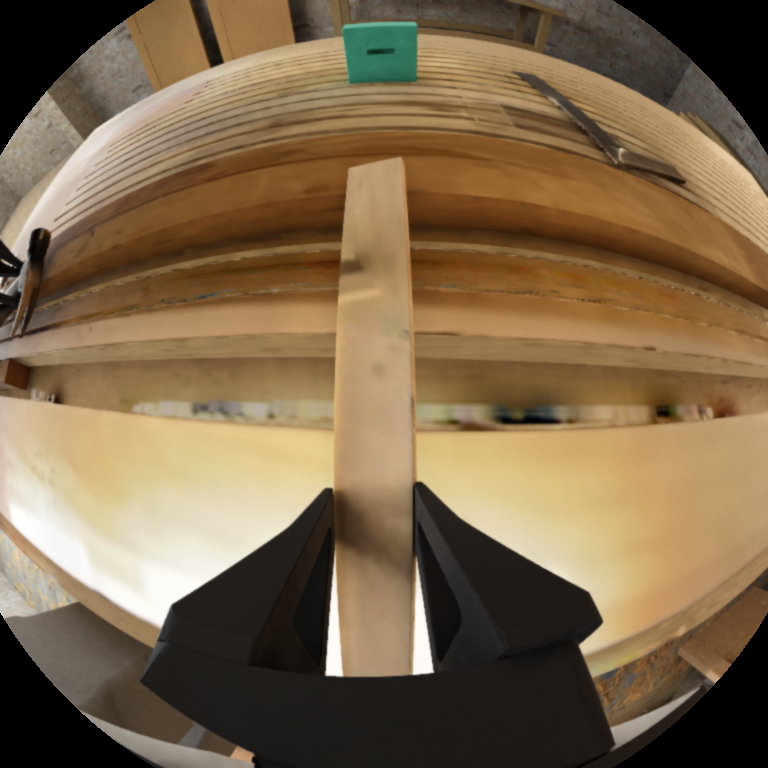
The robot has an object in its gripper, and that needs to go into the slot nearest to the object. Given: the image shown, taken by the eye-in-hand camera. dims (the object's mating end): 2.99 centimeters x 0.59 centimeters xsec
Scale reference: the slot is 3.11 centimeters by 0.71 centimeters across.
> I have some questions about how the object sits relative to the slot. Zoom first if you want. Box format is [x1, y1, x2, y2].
[250, 0, 610, 360]
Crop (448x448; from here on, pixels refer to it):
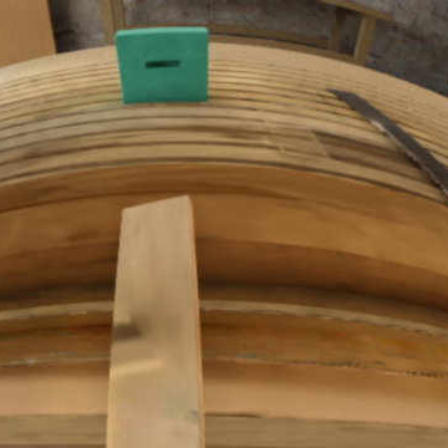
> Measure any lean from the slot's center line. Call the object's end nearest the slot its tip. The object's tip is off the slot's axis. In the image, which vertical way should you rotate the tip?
Down
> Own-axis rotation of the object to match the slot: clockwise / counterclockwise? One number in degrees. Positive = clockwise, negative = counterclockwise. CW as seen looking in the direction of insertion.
14
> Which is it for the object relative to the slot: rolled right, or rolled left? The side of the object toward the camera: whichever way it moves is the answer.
Left
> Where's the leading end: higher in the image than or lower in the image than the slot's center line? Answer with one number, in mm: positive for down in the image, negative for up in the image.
0.4
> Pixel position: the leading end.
(156, 205)
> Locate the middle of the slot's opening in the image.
(162, 64)
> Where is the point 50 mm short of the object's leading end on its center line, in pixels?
(155, 288)
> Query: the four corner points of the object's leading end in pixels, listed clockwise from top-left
(122, 209), (188, 193), (192, 203), (127, 218)
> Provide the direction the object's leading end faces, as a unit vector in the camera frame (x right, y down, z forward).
[-0.01, -0.98, 0.19]
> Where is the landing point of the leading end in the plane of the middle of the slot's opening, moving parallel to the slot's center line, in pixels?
(163, 64)
